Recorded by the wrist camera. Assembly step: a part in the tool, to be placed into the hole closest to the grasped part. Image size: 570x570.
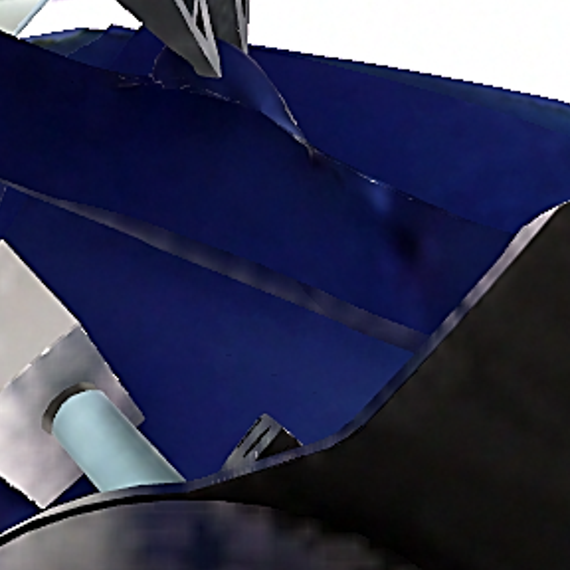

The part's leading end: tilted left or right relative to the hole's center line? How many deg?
Right, 1°
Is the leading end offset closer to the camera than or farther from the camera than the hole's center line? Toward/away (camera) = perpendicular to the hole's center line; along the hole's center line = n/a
Closer
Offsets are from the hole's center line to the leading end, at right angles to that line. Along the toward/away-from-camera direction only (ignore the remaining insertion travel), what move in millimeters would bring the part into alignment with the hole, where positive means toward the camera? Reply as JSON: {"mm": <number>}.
{"mm": -2.2}
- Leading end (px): (74, 409)
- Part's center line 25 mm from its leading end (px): (129, 472)
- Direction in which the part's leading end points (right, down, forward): [-0.66, -0.53, 0.53]
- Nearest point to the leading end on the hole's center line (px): (75, 414)
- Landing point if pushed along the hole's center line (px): (69, 403)
